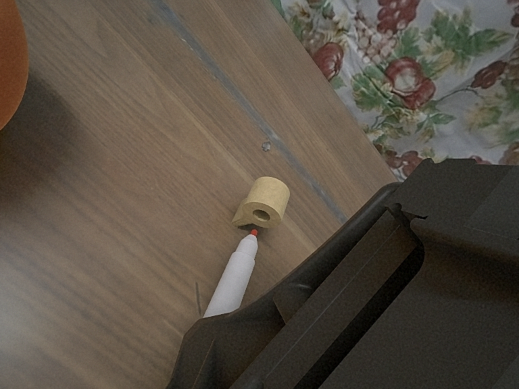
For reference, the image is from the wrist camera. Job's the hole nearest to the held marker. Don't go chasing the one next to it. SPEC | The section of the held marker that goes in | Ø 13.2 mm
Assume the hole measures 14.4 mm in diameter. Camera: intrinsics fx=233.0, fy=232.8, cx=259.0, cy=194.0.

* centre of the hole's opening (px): (261, 215)
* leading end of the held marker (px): (255, 229)
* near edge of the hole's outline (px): (263, 210)
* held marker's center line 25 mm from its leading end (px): (244, 256)
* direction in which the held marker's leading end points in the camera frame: [0.28, -0.62, 0.73]
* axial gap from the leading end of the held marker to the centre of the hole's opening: 12 mm
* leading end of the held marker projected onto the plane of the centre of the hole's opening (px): (260, 216)
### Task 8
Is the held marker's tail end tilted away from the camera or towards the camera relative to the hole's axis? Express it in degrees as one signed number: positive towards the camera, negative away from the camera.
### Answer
9.0
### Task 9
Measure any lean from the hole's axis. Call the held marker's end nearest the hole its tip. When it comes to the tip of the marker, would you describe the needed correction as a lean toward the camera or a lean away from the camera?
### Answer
Toward
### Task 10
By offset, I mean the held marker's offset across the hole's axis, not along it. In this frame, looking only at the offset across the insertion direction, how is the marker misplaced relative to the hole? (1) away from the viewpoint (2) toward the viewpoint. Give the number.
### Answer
1
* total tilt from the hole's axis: 9.0°
